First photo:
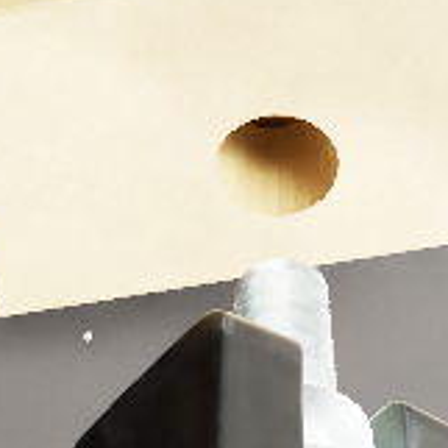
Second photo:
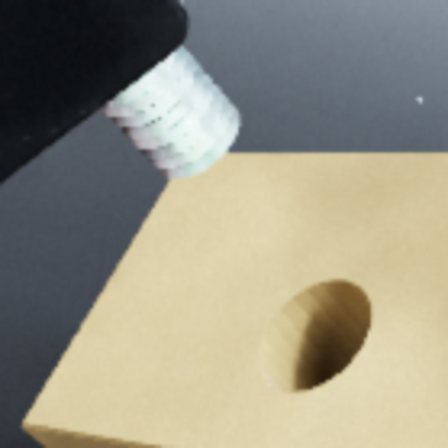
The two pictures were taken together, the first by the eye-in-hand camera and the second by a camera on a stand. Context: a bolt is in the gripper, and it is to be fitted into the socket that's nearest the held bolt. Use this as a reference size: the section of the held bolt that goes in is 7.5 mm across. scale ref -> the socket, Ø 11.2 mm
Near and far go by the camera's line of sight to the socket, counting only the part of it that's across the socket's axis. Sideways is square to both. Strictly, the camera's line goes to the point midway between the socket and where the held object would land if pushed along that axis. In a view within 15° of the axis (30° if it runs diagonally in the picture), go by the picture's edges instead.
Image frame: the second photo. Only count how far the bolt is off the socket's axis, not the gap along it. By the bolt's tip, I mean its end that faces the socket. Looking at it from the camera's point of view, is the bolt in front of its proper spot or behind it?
behind
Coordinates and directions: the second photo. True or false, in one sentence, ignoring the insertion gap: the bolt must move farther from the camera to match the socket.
False, it must not move farther from the camera.
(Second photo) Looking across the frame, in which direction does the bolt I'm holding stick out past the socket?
To the right.
